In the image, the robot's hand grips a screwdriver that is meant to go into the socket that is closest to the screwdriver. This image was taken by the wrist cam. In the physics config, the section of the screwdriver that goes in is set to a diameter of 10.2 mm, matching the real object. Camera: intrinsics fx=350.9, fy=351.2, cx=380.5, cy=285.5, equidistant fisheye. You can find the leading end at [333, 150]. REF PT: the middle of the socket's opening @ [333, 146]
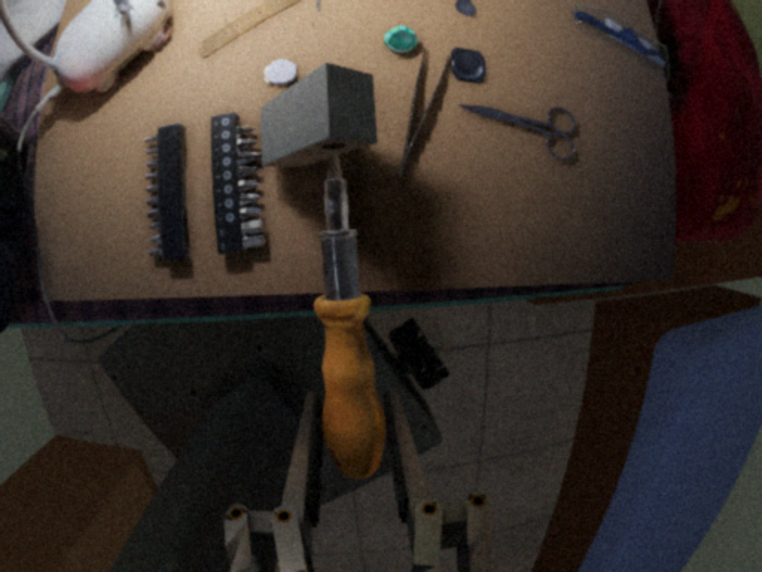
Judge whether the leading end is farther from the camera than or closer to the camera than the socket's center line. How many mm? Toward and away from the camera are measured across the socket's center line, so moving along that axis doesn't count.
Can't tell exactly from this view: probably between 2.0 mm closer and 12.0 mm farther. I'd look again from closer, or from another side.
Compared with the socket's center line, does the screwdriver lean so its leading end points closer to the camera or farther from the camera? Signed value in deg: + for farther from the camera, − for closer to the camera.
-1
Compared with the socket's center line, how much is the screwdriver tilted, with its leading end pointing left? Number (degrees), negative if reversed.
-1
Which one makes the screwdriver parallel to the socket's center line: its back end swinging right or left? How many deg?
Right, 1°
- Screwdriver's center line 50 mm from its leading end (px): [339, 255]
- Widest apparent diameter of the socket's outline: 25 px
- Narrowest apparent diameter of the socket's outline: 5 px
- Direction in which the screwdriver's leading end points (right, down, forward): [-0.05, -0.98, -0.20]
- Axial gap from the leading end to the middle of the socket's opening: 1.8 mm
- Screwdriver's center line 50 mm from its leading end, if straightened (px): [340, 255]
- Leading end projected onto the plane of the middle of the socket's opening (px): [333, 147]
